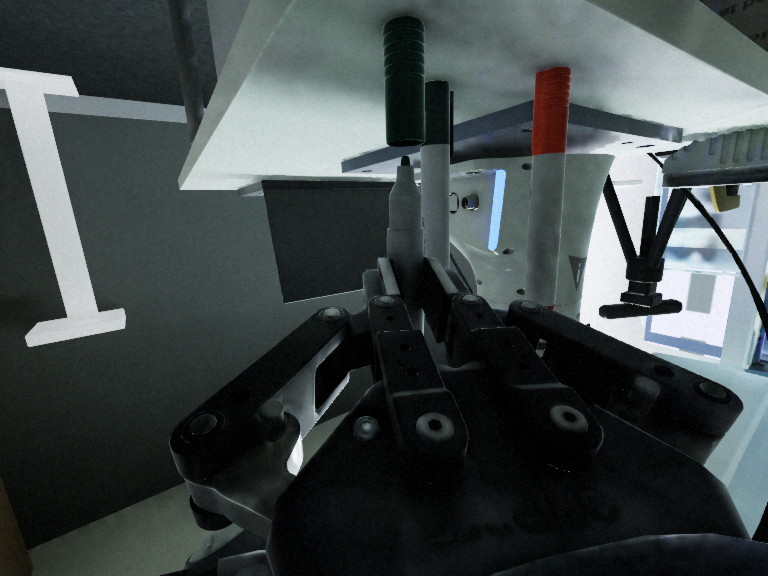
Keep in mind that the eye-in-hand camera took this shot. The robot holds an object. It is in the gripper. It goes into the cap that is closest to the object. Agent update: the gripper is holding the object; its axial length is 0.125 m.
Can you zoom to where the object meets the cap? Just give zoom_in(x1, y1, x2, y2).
zoom_in(350, 120, 450, 220)
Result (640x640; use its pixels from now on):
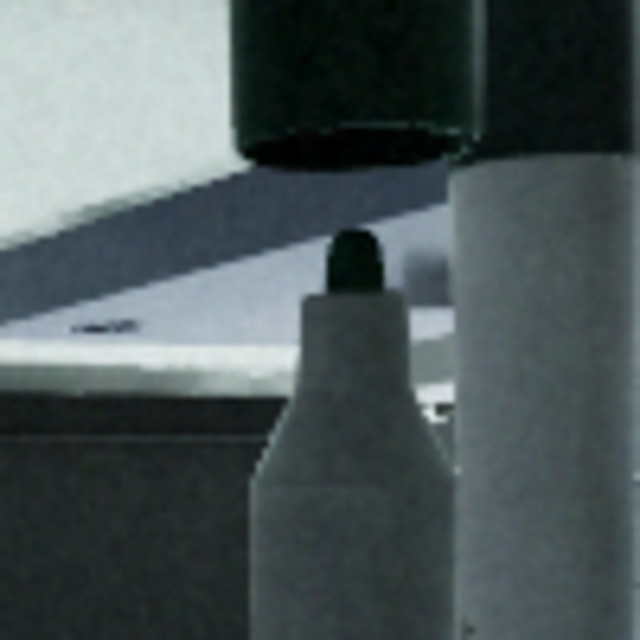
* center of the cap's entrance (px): [356, 147]
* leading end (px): [354, 228]
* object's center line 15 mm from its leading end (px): [355, 467]
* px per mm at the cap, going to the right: 15.5
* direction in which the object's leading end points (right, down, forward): [-0.02, -0.96, -0.28]
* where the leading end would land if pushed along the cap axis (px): [351, 149]
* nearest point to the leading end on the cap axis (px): [358, 227]
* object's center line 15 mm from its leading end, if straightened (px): [363, 466]

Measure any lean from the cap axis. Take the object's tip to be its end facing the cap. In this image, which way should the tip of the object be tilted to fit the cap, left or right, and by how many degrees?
Left, 2 degrees

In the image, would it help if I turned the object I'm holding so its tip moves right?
No

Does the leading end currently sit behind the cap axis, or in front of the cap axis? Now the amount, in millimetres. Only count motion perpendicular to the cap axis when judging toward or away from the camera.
Can't tell exactly from this view: somewhere between 2.0 mm in front and 8.0 mm behind. I'd look again from closer, or from another side.
